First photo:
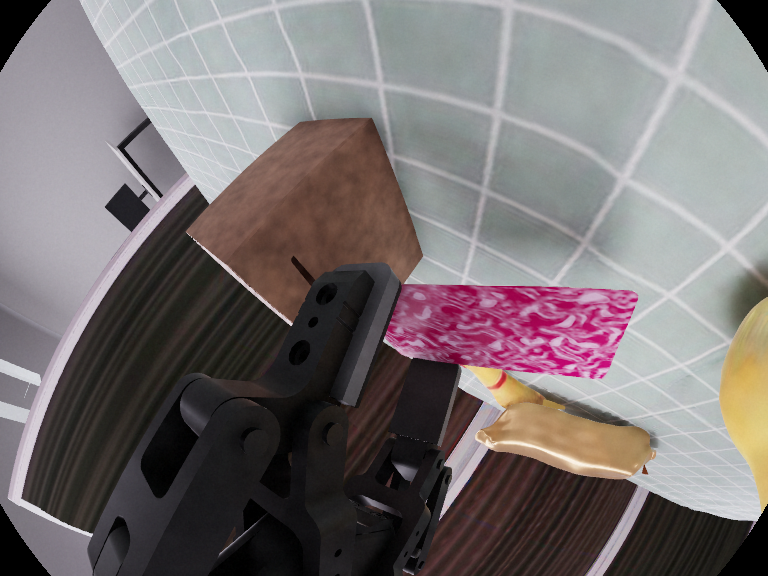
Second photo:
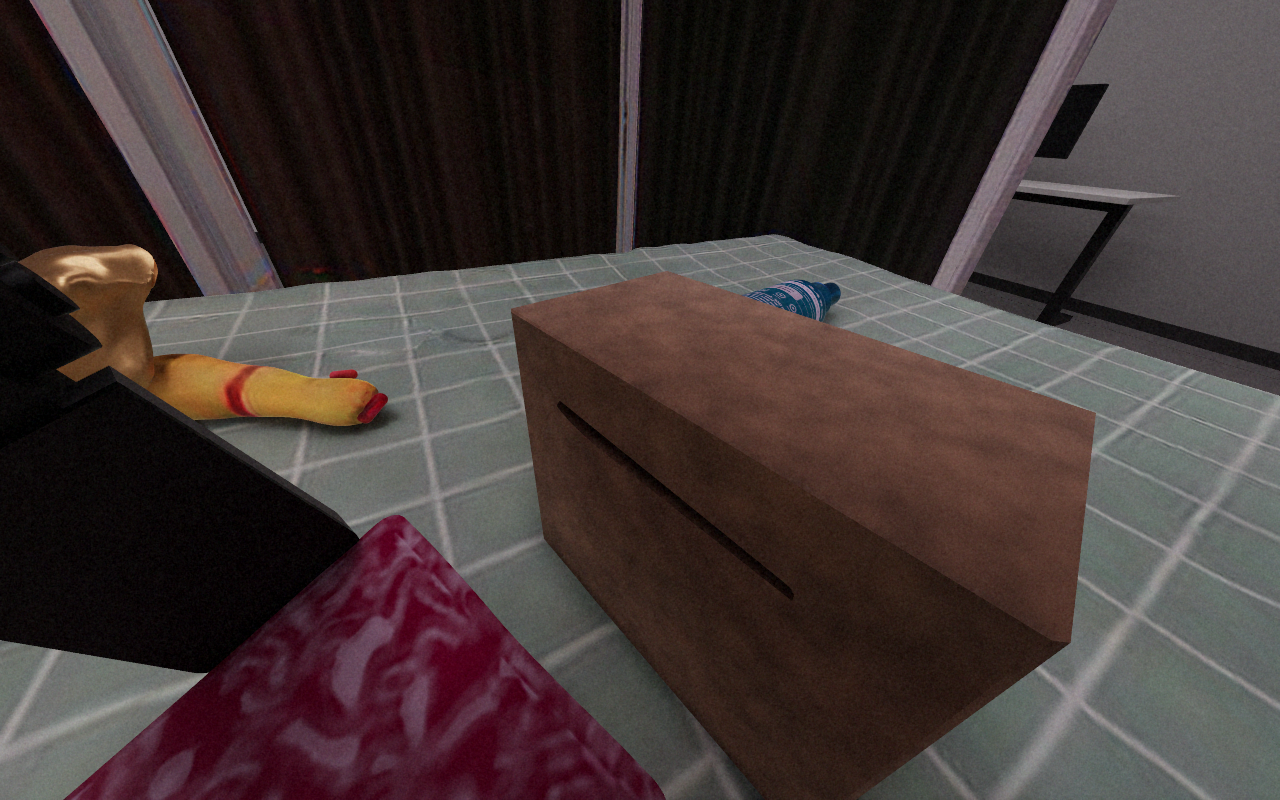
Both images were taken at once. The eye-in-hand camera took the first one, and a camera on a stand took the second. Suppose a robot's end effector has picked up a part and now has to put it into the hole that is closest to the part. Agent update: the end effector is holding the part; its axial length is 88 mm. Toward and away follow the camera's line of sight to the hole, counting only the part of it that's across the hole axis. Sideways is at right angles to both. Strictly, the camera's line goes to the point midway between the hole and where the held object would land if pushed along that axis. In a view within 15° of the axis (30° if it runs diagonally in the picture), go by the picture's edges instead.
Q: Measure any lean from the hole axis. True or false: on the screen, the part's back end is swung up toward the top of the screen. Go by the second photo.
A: False
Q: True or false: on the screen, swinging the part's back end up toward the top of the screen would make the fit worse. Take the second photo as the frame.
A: False
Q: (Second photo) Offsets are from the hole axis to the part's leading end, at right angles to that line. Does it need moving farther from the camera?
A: Yes.
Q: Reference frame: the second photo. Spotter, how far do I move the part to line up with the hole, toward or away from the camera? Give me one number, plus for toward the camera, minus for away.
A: -5.3 mm
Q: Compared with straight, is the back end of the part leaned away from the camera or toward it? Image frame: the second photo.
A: Away from the camera
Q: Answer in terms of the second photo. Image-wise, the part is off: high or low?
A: Low
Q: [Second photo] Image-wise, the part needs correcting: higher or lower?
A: Higher
